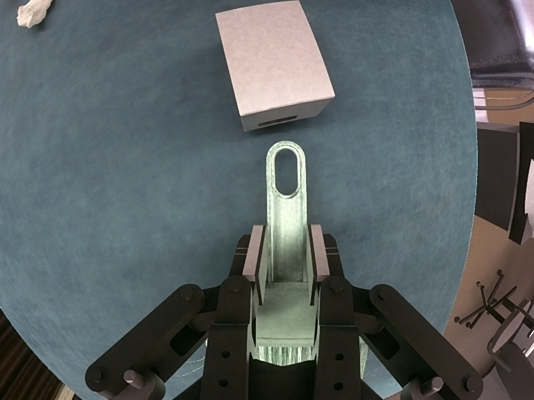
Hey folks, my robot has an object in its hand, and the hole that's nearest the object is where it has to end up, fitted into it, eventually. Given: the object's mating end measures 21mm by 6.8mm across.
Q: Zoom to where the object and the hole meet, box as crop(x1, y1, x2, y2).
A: crop(180, 70, 400, 290)
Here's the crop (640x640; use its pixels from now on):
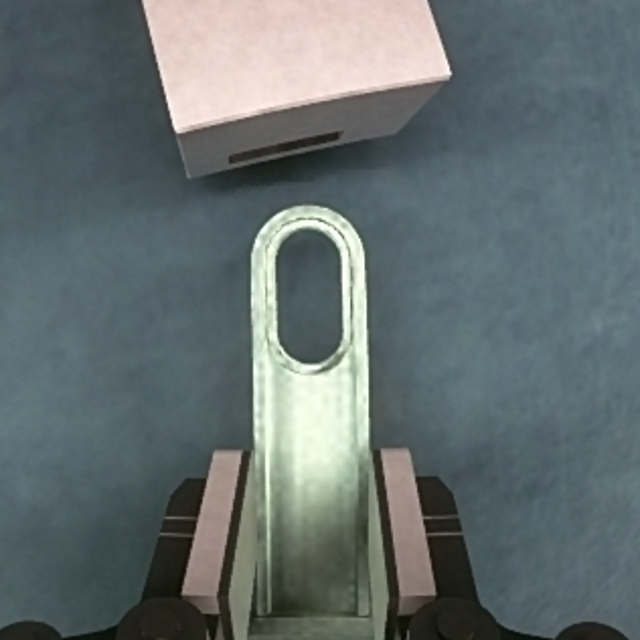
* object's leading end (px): (306, 206)
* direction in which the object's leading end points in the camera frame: [-0.03, -0.99, -0.12]
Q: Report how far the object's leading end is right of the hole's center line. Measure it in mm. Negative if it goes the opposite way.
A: 1
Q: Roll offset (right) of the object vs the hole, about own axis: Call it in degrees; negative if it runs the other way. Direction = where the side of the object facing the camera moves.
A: -8
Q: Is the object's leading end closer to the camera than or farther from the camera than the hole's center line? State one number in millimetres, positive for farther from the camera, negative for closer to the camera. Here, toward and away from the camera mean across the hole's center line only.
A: -3
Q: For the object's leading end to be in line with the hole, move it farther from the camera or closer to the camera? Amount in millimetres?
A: 3 mm farther
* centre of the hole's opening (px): (285, 147)
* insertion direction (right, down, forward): [-0.24, -0.96, -0.10]
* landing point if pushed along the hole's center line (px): (289, 142)
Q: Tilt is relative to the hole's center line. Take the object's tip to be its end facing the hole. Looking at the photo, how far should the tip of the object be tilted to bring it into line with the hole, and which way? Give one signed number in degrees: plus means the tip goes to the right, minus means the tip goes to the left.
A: -13°
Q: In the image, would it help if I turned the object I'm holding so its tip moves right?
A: No
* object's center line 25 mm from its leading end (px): (310, 342)
